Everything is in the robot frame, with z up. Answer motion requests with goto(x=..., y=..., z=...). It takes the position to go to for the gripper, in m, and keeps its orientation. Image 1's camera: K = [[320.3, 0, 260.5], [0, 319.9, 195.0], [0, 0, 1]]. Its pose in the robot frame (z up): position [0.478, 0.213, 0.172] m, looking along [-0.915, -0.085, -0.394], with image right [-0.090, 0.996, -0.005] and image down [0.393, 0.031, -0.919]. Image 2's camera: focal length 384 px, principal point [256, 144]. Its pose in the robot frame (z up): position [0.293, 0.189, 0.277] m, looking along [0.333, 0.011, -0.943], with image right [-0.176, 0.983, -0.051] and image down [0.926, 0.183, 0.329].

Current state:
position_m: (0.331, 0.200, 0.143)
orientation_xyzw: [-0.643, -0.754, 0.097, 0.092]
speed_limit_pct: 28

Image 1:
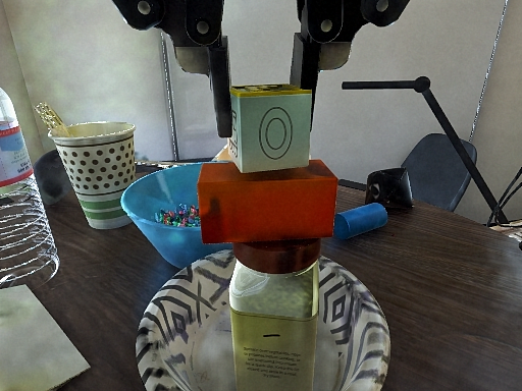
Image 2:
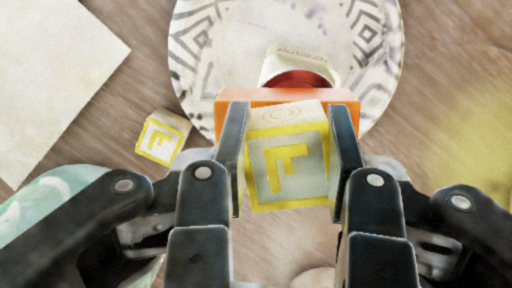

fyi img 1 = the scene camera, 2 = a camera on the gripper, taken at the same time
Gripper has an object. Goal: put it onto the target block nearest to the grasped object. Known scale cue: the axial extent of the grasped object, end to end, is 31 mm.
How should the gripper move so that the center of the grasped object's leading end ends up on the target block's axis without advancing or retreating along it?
goto(x=0.331, y=0.200, z=0.143)
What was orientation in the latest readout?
[-0.643, -0.754, 0.097, 0.092]
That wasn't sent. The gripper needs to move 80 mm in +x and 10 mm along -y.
goto(x=0.411, y=0.190, z=0.143)
